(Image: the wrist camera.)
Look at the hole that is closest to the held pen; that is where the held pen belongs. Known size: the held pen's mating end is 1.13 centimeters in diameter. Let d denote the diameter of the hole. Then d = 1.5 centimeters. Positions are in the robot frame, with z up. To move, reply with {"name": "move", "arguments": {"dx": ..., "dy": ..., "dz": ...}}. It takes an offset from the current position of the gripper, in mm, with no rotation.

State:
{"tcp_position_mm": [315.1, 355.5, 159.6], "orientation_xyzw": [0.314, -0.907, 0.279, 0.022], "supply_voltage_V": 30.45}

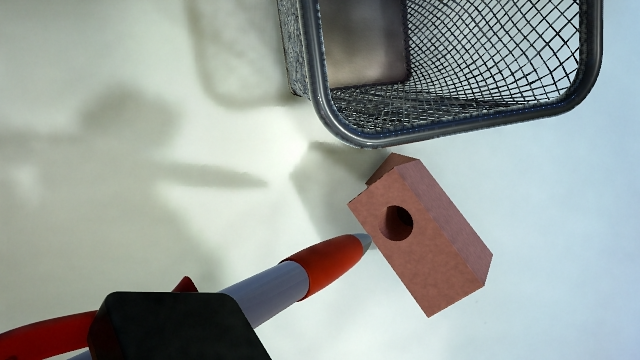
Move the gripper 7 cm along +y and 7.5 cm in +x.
{"name": "move", "arguments": {"dx": 75.0, "dy": 70.0, "dz": 0.0}}

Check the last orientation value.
[0.314, -0.907, 0.279, 0.022]
